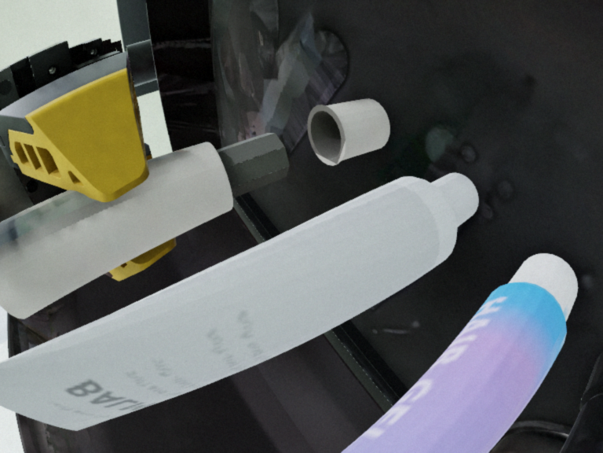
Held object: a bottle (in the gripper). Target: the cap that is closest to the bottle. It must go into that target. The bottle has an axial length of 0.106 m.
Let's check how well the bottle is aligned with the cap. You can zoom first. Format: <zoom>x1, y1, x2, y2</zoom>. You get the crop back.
<zoom>140, 50, 450, 360</zoom>
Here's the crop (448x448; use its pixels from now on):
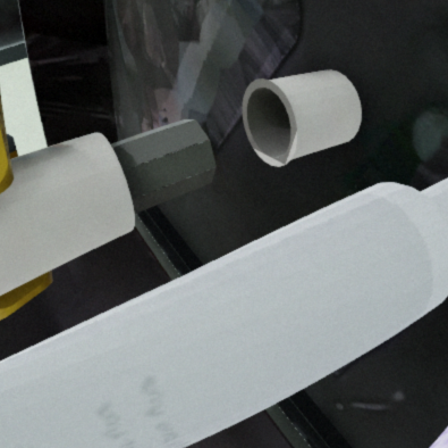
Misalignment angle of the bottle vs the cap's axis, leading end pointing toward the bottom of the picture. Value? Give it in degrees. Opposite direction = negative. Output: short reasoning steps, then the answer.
Leading end at [197, 150]
30 mm back along its center line: [82, 192]
If it were straight, that would be at [82, 190]
The difference has a component of 1.9 px toward the bottom of the picture
At about 4.42 px/mm, that's 1.9 / 4.42 = 0.4 mm
Its back end leans asin(0.4 / 30) = 1° that way, so its leading end points toward the top of the picture
So: -1
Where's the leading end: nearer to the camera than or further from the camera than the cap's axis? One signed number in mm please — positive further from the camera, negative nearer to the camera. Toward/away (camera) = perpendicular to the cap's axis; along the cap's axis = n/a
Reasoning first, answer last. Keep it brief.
Leading end at [197, 150], cap at [268, 122]
Gap along the axis ≈ 19.2 mm
Pushed straight in, it lands at [260, 131]
Its miss has a component of 9.5 px further from the camera
Scale that way ≈ 2.11 px/mm
Offset = 9.5 / 2.11 = 4.5 mm
So: 4.5
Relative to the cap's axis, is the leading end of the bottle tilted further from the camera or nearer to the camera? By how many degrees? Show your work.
If it were straight, the bottle would be seen about 66° from end-on
It's seen about 66° from end-on
Its back end leans 66 - 66 = 0°
So: 0°
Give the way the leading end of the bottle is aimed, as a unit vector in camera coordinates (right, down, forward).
[0.83, -0.39, 0.39]
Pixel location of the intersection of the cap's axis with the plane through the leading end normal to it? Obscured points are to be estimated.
[203, 141]
